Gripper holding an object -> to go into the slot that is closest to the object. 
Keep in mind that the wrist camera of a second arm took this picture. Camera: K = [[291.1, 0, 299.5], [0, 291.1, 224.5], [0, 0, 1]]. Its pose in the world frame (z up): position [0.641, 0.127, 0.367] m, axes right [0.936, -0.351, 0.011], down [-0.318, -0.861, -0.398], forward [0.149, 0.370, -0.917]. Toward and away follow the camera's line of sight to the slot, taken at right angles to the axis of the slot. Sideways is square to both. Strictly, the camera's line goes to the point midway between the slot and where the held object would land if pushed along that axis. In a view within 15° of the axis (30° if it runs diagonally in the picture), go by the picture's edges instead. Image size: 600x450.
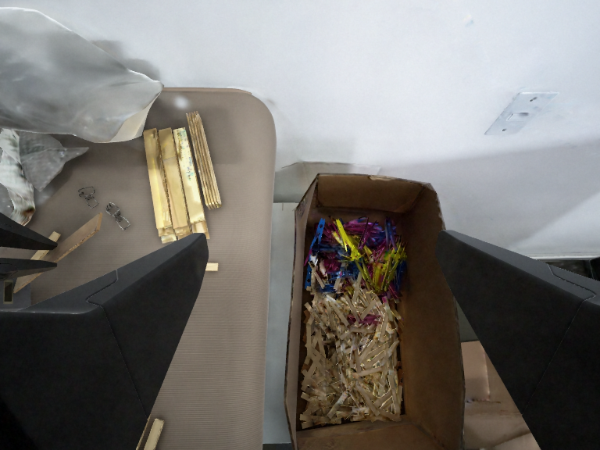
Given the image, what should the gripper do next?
Swing the object's rear end 7° away from the viewer, pivoting on its leading end. Roll it 12° anticlockwise, as seen from its rear end. Move the object 4.8 mm toward the viewer. Then push it straight in.

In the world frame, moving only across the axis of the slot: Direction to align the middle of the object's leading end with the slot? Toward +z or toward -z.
+z

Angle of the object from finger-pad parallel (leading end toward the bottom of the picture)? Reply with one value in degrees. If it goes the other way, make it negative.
0

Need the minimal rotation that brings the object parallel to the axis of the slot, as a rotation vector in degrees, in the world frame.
[-2, 6, 4]

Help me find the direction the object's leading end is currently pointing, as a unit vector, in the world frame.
[-0.84, 0.07, -0.53]

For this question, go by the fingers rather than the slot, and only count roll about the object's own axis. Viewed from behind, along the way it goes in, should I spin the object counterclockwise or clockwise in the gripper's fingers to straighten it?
counterclockwise

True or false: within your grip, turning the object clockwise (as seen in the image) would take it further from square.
True

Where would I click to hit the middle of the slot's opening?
x=8, y=291

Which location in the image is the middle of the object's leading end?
x=16, y=285

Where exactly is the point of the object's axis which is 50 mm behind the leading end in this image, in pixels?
x=37, y=269

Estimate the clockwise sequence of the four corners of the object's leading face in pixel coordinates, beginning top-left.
x=17, y=277, x=20, y=277, x=15, y=293, x=12, y=292

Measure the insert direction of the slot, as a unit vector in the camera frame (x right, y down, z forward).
[-0.84, 0.46, 0.28]

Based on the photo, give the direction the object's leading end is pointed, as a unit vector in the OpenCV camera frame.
[-0.82, 0.42, 0.39]

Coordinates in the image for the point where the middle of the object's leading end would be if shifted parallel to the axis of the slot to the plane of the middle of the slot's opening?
x=11, y=288

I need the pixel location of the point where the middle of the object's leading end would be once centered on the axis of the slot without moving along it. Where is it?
x=13, y=288
